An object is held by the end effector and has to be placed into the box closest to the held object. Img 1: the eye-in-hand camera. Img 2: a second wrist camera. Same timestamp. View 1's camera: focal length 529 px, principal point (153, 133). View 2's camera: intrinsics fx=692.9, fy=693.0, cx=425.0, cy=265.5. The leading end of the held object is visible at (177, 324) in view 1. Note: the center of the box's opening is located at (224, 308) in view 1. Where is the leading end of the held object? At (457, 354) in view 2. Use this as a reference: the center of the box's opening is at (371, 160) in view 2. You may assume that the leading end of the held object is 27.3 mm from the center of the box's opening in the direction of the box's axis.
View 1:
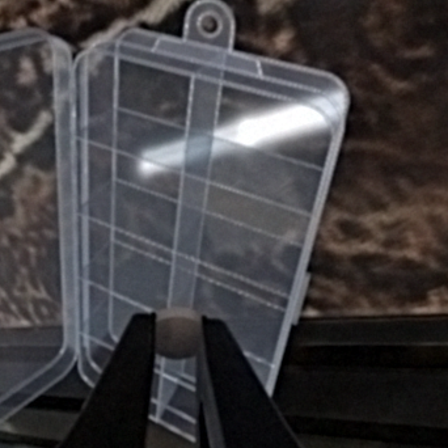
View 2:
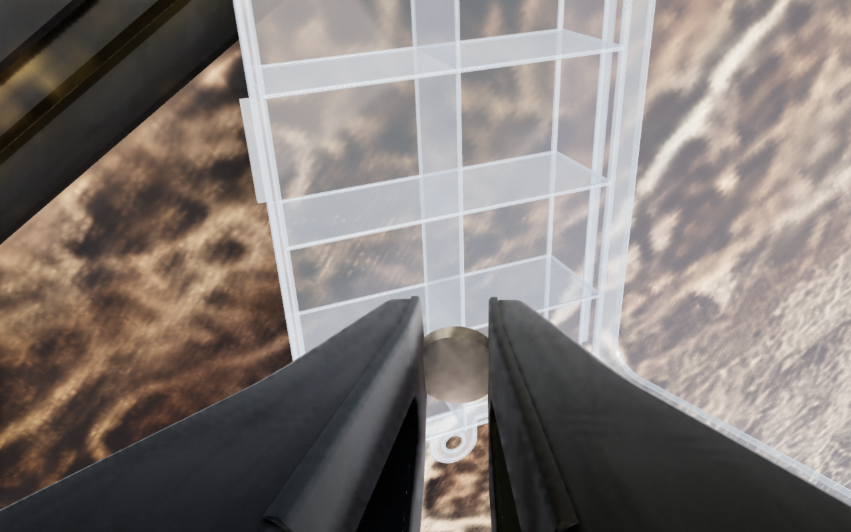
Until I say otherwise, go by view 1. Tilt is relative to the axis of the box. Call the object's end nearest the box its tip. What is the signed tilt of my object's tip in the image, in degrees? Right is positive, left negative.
-24.4°
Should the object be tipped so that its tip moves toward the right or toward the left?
Its tip should move toward the right.
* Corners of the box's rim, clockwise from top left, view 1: (175, 253), (289, 298), (272, 362), (169, 316)
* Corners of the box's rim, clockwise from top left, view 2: (266, 99), (456, 73), (459, 212), (289, 246)
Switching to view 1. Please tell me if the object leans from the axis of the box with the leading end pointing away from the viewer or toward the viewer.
Away
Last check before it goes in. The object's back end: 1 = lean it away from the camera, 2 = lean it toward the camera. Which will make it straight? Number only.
1
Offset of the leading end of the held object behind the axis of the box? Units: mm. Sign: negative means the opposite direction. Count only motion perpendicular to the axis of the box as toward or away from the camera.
-19.6
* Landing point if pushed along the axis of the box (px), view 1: (224, 244)
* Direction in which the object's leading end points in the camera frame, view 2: [0.08, -0.53, 0.84]
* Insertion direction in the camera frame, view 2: [-0.36, -0.43, 0.83]
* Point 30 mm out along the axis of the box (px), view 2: (442, 234)
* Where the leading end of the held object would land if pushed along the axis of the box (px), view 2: (395, 271)
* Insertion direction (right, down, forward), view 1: [0.46, -0.43, 0.78]
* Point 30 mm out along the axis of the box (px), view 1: (175, 403)
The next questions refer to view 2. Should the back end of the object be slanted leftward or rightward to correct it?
It should be slanted rightward.
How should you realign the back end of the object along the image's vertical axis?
Tilt it up
